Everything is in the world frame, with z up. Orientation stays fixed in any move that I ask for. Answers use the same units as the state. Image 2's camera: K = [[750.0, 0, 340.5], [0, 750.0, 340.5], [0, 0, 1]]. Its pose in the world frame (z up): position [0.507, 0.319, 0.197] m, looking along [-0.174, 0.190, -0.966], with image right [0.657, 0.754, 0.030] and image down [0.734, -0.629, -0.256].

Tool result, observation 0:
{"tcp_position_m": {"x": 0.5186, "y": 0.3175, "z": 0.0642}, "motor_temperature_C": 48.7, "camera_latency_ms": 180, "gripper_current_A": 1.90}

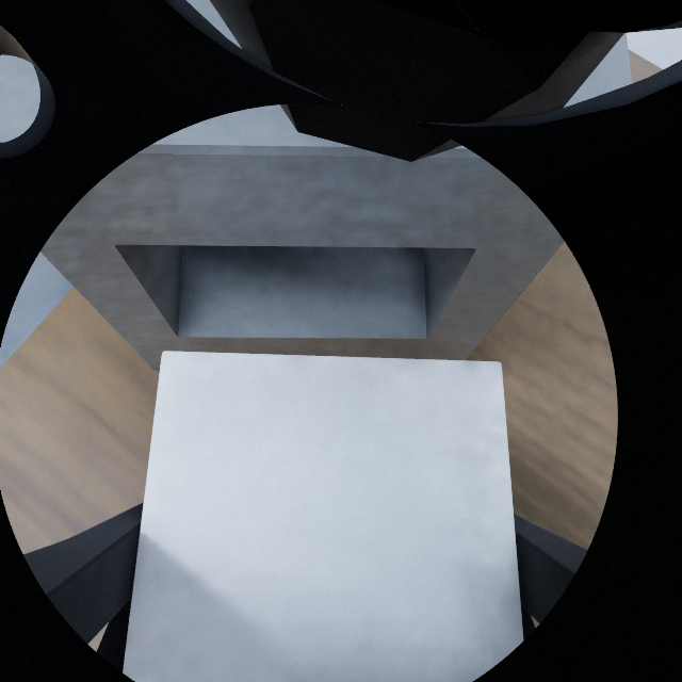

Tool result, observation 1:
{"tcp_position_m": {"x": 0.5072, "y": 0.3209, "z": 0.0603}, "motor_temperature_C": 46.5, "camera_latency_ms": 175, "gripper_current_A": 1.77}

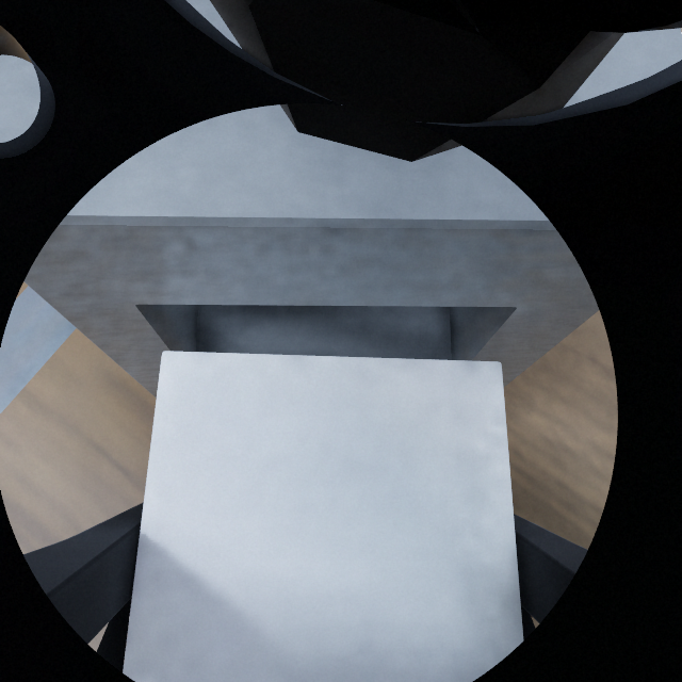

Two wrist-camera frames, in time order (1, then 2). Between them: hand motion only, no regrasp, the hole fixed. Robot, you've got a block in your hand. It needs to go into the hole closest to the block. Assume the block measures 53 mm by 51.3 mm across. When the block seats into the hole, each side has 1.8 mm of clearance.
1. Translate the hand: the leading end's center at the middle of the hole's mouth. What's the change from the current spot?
{"x": -0.0075, "y": 0.0058, "z": 0.0052}
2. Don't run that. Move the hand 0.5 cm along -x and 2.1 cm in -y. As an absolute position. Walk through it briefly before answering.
Now at {"x": 0.5072, "y": 0.3209, "z": 0.0603}
Move by {"x": -0.0050, "y": -0.0210, "z": 0.0000}
x: 0.5072 - 0.0050 = 0.5022
y: 0.3209 - 0.0210 = 0.2999
z: 0.0603 + 0.0000 = 0.0603
=> {"x": 0.5022, "y": 0.2999, "z": 0.0603}
